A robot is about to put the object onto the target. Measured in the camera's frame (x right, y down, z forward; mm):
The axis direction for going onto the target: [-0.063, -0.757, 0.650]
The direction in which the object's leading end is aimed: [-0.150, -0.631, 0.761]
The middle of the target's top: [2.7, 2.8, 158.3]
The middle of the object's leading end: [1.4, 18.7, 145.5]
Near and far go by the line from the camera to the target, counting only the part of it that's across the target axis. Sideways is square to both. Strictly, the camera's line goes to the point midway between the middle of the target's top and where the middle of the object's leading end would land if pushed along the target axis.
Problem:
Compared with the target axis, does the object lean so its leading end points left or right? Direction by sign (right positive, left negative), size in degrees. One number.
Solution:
-5.7
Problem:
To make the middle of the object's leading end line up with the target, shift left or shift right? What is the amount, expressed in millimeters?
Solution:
Right, 2.6 mm
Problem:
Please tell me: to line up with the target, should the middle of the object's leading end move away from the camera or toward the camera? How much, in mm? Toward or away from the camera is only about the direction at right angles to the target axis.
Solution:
Toward, 0.5 mm
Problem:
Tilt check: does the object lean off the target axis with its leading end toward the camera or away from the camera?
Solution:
Away
